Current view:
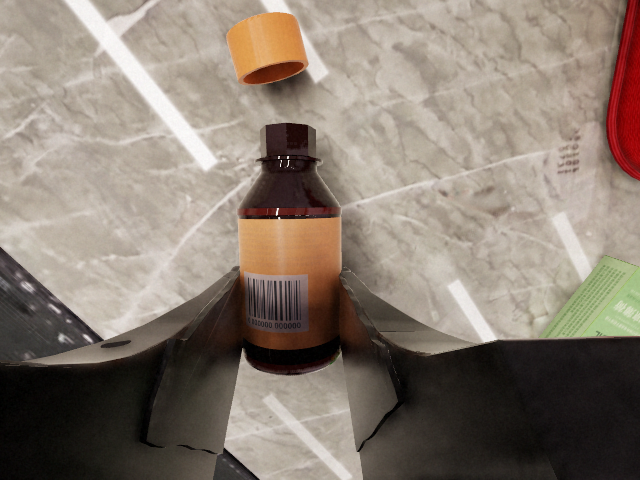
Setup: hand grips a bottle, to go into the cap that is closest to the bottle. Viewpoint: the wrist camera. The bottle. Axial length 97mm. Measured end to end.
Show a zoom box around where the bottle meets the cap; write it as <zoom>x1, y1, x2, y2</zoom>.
<zoom>150, 0, 480, 330</zoom>
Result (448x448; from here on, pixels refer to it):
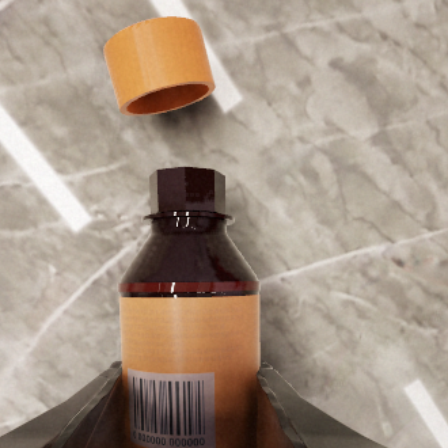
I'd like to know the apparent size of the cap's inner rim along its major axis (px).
85 px
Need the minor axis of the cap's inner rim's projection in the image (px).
22 px
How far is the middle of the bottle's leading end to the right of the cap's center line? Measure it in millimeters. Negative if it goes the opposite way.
-0.2
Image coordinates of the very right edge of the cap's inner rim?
x=209, y=88
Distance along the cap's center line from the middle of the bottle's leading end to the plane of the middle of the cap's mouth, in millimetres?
20.9 mm
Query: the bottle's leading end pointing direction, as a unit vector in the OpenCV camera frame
[-0.01, -0.99, -0.11]
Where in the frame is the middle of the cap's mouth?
x=168, y=99
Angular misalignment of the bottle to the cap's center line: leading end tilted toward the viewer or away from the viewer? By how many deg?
away, 10°
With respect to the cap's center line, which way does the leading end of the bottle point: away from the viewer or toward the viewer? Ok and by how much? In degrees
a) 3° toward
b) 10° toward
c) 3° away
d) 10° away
d
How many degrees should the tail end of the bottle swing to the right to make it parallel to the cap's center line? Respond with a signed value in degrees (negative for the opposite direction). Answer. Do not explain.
14
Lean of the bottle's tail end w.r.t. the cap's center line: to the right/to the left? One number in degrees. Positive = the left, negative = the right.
14
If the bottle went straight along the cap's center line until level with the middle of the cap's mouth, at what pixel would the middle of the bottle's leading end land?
x=167, y=101
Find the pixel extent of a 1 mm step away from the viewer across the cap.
0.9
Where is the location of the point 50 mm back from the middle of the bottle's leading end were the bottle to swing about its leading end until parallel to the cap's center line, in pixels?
x=227, y=327
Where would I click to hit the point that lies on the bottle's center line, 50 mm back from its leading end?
x=191, y=338
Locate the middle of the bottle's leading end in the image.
x=187, y=175
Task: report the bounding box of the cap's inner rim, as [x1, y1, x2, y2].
[126, 83, 208, 113]
